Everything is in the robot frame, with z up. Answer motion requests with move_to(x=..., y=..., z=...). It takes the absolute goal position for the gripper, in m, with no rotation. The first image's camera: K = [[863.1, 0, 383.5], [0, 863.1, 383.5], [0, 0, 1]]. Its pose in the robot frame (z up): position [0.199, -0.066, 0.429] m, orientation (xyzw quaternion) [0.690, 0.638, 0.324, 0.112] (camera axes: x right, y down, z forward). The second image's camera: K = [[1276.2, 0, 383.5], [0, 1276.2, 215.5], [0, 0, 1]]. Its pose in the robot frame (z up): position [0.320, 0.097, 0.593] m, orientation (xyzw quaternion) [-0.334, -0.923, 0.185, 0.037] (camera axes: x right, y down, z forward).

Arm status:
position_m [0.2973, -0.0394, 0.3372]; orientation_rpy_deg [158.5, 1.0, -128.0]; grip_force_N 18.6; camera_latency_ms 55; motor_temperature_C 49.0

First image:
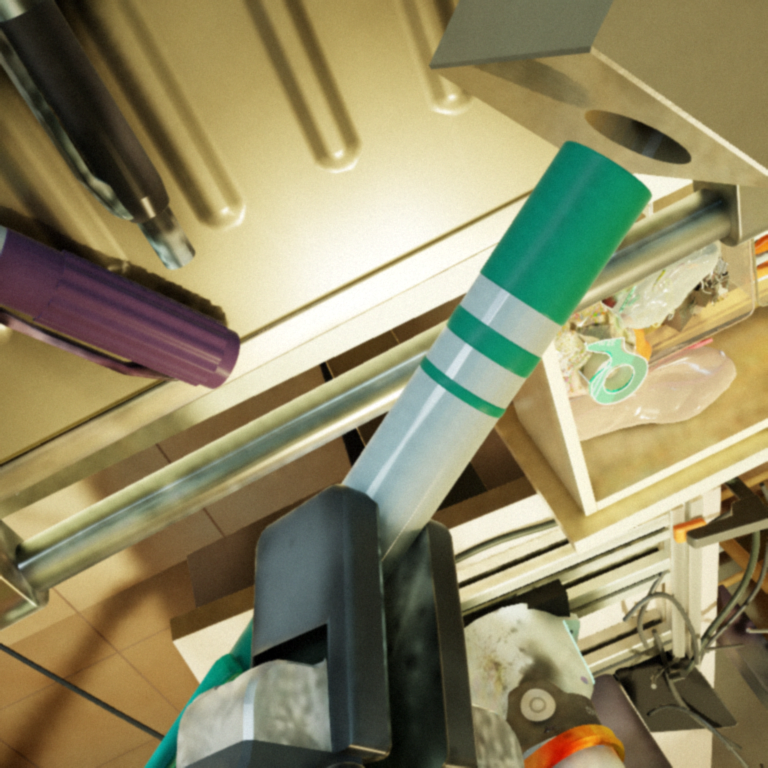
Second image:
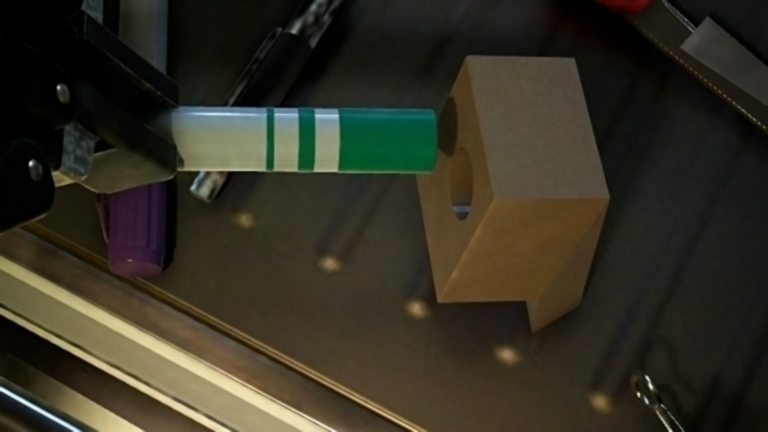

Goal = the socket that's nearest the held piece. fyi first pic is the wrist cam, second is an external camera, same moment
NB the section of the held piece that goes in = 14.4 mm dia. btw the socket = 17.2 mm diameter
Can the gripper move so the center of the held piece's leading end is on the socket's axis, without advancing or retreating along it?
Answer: move_to(x=0.3030, y=-0.0340, z=0.3309)

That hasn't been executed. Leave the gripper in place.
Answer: move_to(x=0.2973, y=-0.0394, z=0.3372)
